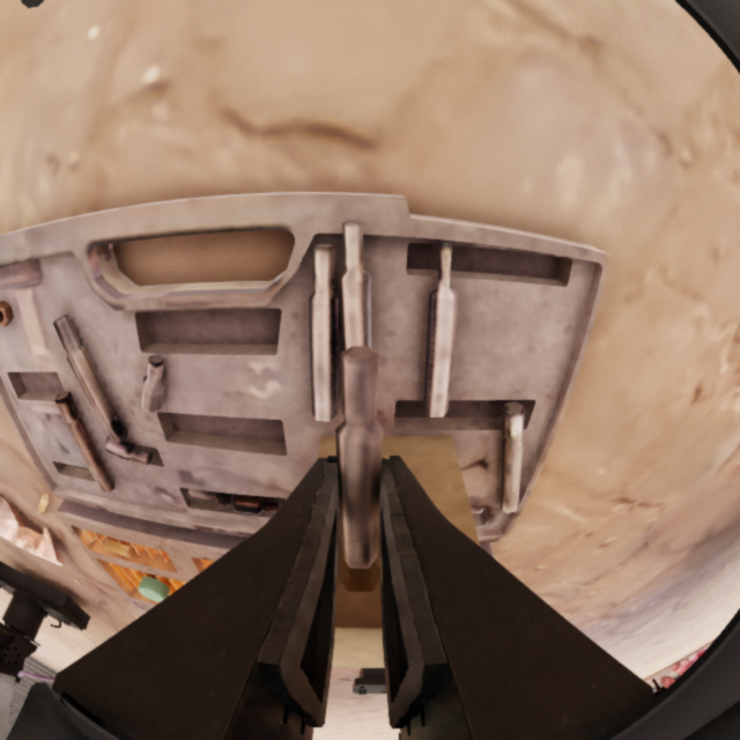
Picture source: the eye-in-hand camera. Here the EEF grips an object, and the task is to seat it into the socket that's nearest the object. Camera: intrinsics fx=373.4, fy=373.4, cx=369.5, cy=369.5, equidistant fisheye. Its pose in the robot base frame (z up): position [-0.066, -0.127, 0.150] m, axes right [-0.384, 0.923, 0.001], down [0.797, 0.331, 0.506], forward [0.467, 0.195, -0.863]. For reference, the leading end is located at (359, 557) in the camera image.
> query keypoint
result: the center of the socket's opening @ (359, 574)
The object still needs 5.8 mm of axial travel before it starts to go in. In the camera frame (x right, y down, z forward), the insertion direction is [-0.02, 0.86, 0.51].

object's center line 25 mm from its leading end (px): (359, 510)
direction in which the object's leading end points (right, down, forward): [-0.02, 0.88, 0.48]
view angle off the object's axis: 33 degrees
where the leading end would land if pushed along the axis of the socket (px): (359, 565)
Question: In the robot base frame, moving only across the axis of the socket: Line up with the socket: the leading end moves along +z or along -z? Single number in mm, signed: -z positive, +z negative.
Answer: -3.4
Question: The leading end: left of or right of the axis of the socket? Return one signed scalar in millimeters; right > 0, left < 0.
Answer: -0.1
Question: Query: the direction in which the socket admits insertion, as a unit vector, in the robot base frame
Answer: [0.93, 0.36, 0.00]
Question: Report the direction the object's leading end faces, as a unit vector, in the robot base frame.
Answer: [0.93, 0.37, 0.03]
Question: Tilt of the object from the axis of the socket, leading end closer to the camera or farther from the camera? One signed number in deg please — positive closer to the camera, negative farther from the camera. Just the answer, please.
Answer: 2
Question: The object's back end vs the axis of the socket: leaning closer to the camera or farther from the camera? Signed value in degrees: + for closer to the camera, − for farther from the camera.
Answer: -2
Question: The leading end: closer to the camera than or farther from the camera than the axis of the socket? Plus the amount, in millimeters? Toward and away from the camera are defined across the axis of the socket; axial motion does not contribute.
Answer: 3.4 mm farther
